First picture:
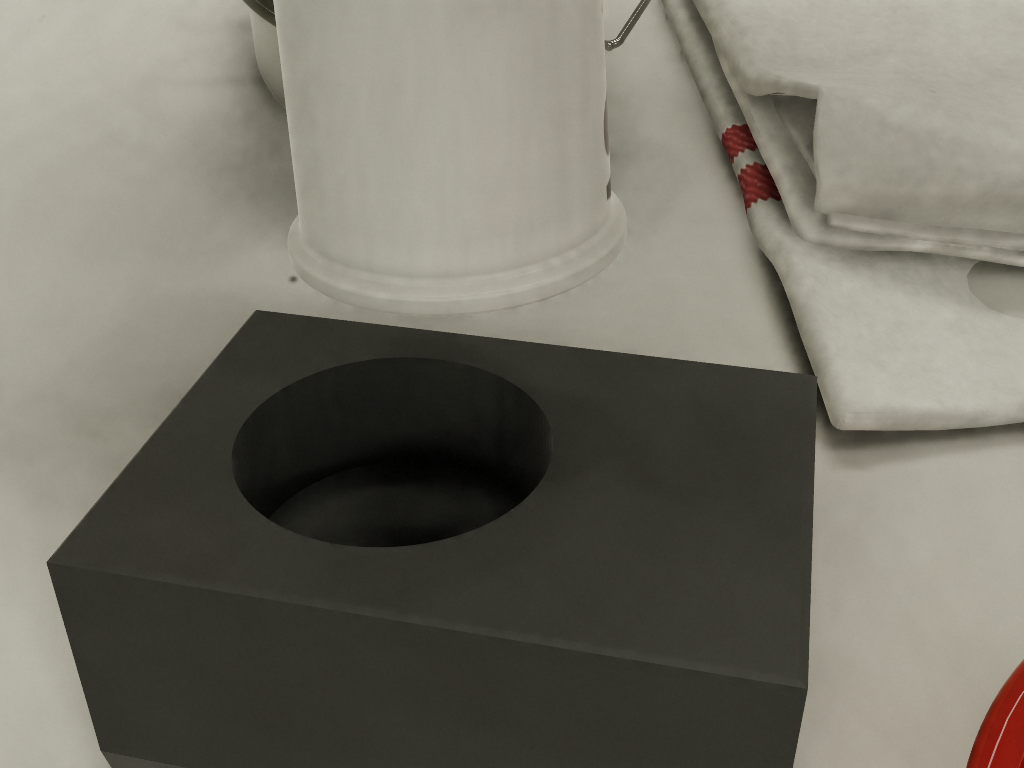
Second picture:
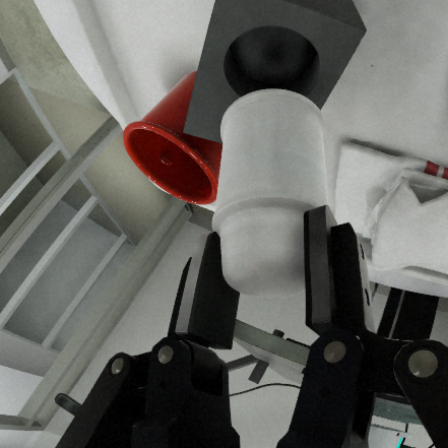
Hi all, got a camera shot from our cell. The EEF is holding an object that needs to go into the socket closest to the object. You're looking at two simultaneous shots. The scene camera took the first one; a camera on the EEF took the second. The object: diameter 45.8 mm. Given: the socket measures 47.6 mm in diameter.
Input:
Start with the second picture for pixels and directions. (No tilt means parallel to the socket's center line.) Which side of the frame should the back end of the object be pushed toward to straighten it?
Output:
Left
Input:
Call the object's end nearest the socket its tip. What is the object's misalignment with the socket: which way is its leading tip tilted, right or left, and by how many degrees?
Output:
Left, 2 degrees
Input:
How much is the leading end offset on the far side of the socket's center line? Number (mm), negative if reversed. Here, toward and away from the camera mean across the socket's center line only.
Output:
10.7
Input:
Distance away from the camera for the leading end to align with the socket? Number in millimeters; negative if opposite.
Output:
-10.7
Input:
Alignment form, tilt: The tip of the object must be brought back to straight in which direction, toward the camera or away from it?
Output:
The tip must be brought back 3° toward the camera.
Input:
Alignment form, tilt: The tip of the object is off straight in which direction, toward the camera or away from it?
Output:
The tip is off straight by 3° away from the camera.
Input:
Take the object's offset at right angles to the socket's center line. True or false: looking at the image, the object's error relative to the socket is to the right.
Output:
True
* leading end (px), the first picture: (458, 237)
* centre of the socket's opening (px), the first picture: (393, 441)
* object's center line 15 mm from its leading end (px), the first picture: (449, 132)
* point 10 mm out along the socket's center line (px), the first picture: (389, 385)
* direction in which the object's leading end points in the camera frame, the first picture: [0.05, 0.85, 0.53]
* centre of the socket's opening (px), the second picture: (272, 69)
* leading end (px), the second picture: (273, 131)
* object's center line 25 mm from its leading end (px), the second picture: (272, 175)
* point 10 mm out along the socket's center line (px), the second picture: (271, 81)
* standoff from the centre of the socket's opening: 32.2 mm
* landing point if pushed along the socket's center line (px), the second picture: (275, 87)
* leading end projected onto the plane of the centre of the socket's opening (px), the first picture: (464, 429)
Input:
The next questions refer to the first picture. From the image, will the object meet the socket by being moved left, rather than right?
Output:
Yes
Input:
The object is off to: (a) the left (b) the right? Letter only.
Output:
b
